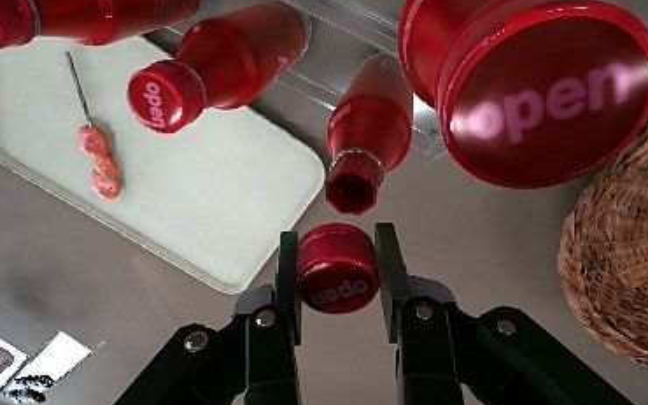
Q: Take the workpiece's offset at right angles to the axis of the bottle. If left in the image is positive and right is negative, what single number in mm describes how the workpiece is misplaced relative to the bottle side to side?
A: -1.2 mm

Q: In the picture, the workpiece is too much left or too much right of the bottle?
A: Too much right

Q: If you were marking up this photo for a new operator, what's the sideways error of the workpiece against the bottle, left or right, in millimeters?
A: Right, 1.2 mm

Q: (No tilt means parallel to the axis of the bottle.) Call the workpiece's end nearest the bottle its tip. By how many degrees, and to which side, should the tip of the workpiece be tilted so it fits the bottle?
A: 12.8° to the right

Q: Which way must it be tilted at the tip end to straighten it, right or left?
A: right

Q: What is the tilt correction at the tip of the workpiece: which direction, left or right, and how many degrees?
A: Right, 12.8°

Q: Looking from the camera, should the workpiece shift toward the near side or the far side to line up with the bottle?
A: Near side

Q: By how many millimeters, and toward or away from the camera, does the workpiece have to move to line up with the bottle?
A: 4.0 mm toward the camera.
